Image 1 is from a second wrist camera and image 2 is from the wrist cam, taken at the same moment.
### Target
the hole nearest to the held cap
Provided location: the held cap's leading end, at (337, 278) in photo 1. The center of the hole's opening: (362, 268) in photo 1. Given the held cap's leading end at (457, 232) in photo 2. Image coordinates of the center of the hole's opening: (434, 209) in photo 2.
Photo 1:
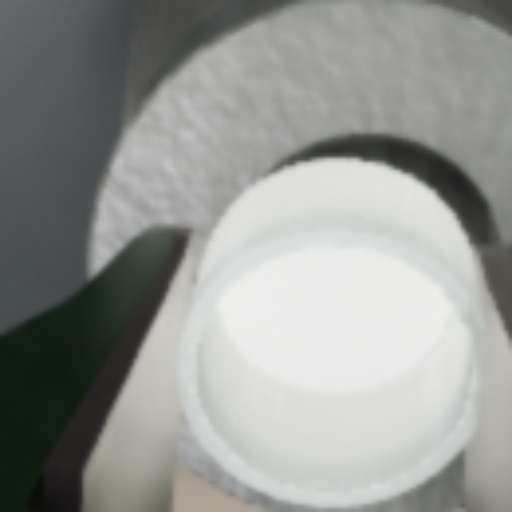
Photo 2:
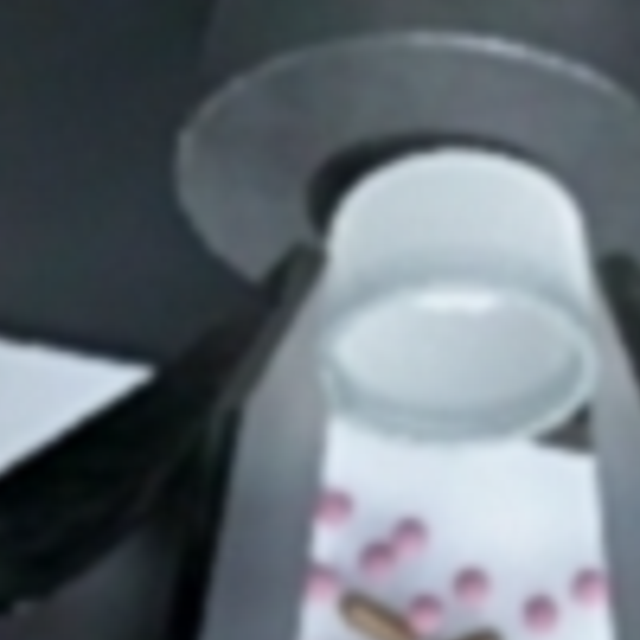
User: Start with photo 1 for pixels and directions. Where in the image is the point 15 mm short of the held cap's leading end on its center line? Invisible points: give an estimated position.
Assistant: (335, 342)

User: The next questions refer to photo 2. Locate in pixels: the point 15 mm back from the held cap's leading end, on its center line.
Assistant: (455, 331)

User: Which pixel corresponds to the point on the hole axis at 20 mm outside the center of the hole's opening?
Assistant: (424, 353)

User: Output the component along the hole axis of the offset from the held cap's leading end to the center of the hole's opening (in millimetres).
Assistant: 3.5

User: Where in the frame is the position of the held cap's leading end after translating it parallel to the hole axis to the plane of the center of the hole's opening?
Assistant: (458, 209)

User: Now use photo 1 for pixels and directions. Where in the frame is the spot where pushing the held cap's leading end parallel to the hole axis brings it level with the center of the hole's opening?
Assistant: (337, 268)

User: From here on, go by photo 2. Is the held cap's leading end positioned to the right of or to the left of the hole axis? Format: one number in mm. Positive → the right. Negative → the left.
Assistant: 3.0

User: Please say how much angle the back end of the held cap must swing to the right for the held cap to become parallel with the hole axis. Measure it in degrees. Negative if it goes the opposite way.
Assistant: -1.5

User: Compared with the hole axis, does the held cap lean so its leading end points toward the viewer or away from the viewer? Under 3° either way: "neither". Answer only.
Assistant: Away

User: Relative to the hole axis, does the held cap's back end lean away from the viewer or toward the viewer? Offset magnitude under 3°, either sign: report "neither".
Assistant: Toward

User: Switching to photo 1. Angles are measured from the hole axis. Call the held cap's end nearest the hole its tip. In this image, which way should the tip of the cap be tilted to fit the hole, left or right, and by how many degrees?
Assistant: Left, 3.3 degrees

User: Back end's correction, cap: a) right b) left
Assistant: a

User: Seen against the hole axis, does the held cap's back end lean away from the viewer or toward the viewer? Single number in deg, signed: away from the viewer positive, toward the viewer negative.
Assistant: 8.0

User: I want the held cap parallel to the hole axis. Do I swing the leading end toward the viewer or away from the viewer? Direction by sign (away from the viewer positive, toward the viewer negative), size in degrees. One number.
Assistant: 8.0
